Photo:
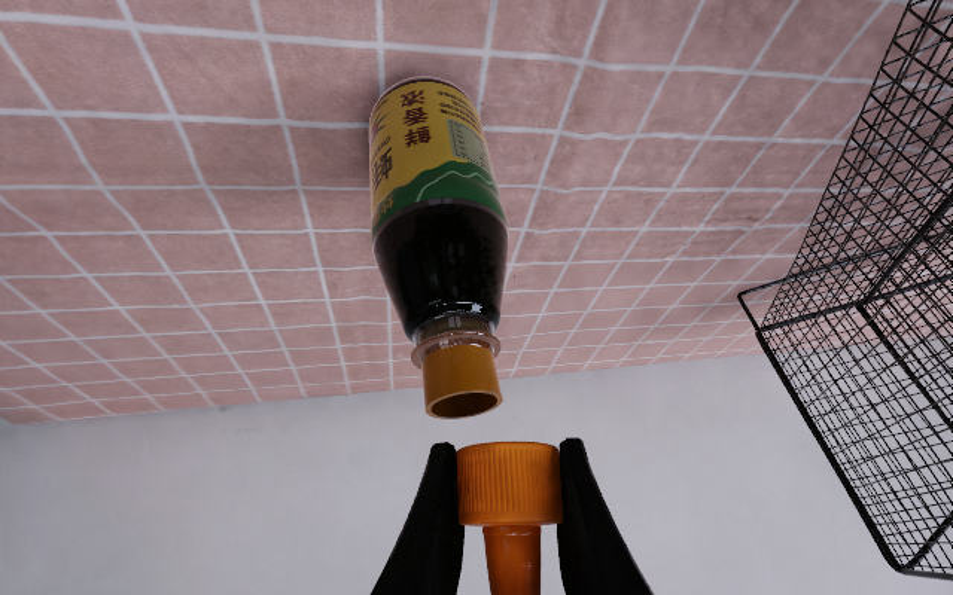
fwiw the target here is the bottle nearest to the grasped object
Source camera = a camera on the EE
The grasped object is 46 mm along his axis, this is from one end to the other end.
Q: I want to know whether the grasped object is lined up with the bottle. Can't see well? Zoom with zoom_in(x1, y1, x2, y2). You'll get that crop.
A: zoom_in(390, 315, 670, 595)
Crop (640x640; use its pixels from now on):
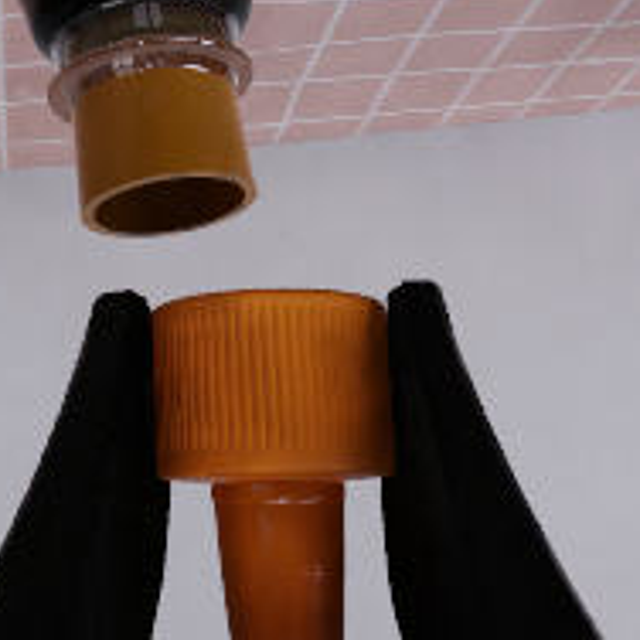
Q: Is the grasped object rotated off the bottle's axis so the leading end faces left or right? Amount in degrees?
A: right, 8°
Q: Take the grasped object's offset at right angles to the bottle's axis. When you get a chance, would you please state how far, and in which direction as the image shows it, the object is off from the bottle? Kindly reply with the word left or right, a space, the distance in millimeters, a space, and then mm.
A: right 10.9 mm
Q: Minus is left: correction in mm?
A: -10.9 mm
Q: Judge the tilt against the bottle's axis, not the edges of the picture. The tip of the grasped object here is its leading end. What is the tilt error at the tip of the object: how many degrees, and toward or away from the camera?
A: 3° toward the camera
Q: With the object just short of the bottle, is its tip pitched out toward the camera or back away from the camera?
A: Out toward the camera
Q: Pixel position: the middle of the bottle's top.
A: x=169, y=206
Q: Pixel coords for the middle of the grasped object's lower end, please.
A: x=267, y=310
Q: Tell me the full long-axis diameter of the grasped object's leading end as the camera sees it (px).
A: 235 px
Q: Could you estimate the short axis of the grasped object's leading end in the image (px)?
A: 43 px
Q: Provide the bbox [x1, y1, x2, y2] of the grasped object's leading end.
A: [150, 287, 385, 330]
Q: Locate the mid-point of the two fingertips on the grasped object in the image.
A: x=269, y=333
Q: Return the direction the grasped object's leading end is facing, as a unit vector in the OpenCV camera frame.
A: [-0.02, -0.87, 0.49]
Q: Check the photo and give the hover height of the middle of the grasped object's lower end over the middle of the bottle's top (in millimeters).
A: 16.1 mm
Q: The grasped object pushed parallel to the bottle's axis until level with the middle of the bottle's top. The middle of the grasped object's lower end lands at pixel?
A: x=246, y=195
